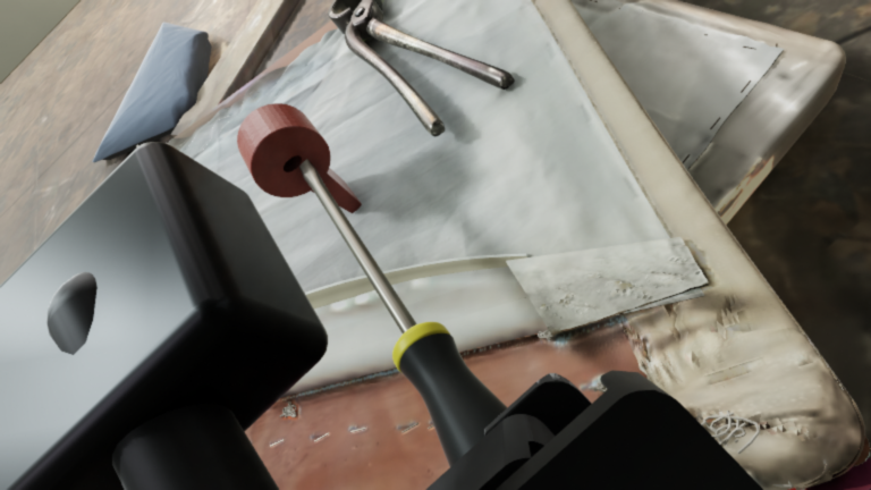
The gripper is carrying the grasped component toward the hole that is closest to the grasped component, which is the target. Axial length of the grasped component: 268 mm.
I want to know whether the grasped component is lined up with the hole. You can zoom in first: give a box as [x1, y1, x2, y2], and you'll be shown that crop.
[250, 100, 370, 220]
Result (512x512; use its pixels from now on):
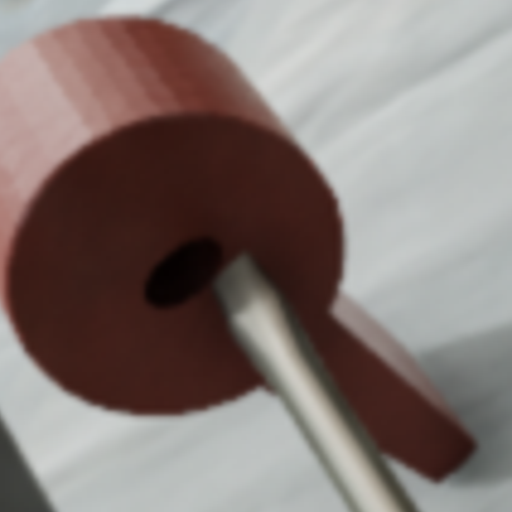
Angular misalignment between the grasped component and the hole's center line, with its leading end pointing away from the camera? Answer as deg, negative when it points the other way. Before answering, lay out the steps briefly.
If it were straight, the grasped component would be seen about 34° from end-on
It's seen about 34° from end-on
Its rear end leans 34 - 34 = 0°
So: 0
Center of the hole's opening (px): (183, 273)
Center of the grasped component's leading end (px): (229, 269)
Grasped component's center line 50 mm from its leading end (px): (349, 456)
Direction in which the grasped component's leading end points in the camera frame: [-0.49, -0.60, 0.64]
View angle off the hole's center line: 34°
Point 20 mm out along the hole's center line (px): (228, 343)
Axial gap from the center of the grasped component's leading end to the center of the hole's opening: 2.7 mm
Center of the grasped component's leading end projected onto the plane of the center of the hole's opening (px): (223, 260)
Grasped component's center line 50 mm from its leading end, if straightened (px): (355, 456)
